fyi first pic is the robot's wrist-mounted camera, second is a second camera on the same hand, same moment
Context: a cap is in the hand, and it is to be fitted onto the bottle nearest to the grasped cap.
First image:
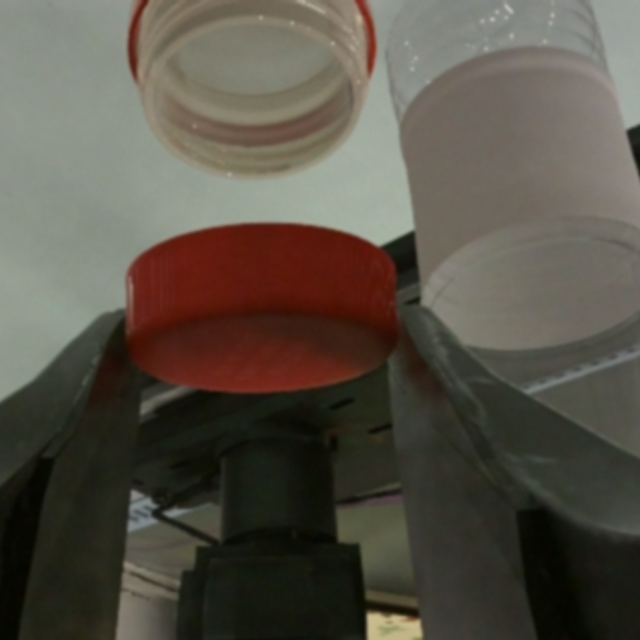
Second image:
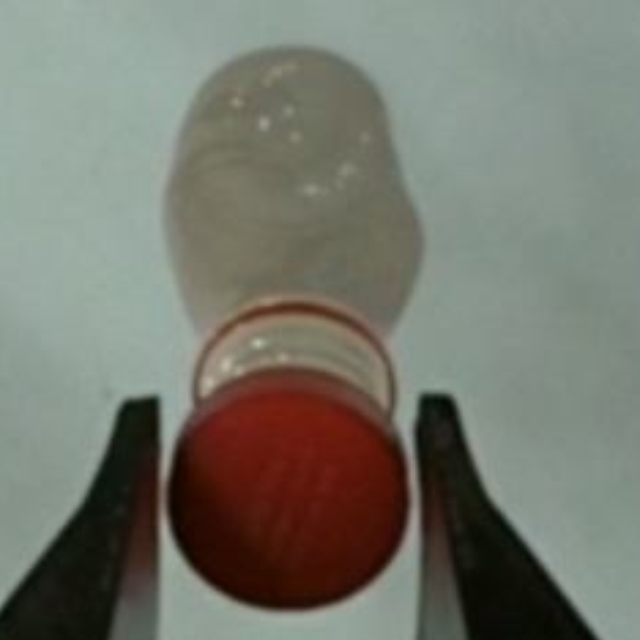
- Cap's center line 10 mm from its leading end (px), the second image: (287,505)
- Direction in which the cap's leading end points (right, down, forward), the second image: [0.03, -0.43, 0.90]
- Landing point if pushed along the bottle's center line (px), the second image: (291,387)

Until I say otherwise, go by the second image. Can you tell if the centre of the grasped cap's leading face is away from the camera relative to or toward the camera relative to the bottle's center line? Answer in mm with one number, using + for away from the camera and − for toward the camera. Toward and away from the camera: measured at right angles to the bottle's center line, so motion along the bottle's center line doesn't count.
-10.1

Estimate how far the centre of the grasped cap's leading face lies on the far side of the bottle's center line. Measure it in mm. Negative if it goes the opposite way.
-10.1
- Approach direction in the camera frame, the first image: [-0.02, -0.84, 0.55]
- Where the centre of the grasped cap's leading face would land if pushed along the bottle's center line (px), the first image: (258,152)
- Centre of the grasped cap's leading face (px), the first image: (260,281)

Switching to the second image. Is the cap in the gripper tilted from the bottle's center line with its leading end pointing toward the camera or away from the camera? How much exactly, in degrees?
Away, 13 degrees

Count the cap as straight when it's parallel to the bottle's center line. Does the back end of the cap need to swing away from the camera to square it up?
Yes
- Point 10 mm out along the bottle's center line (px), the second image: (292,464)
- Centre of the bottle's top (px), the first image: (252,106)
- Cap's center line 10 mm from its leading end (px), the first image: (262,344)
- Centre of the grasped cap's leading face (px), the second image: (289,478)
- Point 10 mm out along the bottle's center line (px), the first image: (253,153)
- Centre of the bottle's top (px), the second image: (293,431)

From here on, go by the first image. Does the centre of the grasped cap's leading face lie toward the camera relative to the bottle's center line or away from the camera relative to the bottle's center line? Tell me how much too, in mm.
Away, 10.1 mm

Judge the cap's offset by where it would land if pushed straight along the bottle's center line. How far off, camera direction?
10.1 mm too far from the camera.
